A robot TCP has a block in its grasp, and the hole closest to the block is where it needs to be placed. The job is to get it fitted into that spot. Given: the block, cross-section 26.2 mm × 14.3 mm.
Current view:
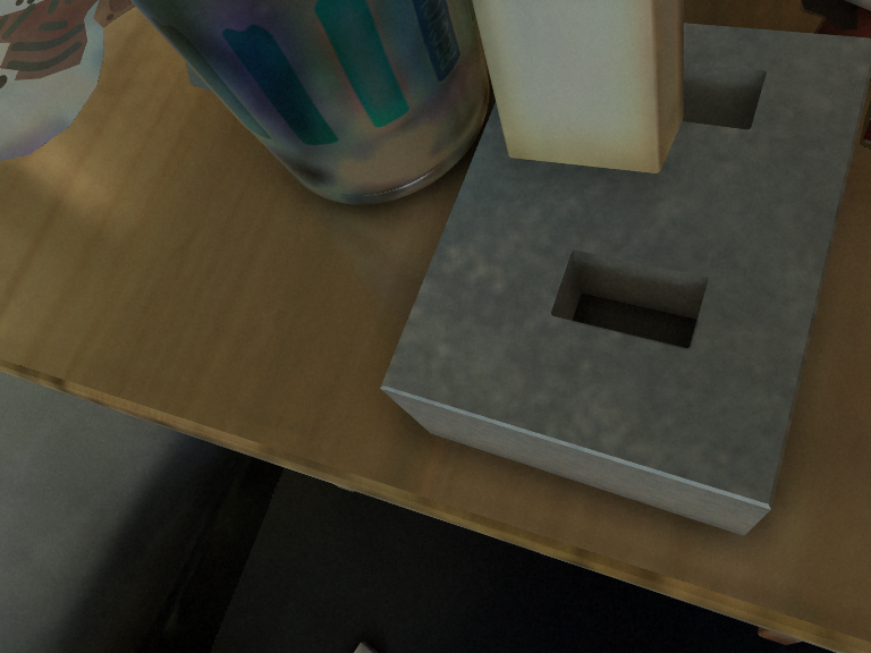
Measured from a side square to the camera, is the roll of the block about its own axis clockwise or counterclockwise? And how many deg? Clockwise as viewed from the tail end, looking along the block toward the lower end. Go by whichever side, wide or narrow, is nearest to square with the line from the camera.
23° clockwise
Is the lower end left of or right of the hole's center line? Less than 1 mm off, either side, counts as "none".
Left
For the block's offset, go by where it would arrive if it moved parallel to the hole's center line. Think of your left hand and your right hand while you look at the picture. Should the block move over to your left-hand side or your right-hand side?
It should move over to the right-hand side.
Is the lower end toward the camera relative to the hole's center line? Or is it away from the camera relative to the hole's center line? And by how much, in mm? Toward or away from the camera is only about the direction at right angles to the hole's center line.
16.4 mm away
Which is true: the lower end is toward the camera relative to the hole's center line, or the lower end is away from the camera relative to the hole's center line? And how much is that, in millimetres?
16.4 mm away
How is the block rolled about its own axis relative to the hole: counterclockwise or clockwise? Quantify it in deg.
2° clockwise
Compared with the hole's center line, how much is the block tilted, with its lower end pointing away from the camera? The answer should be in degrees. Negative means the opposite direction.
-16
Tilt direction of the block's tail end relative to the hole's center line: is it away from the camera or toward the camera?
Away
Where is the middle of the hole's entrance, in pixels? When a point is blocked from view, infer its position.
[627, 296]
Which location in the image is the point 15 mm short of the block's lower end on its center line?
[585, 60]
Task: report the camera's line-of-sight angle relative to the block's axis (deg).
52
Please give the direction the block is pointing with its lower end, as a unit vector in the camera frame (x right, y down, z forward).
[0.26, 0.61, 0.75]
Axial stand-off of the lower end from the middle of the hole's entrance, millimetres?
29.8 mm
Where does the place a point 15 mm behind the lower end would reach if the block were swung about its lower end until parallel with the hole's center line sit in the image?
[587, 78]
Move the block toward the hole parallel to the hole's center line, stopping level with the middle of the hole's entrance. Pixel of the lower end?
[604, 226]
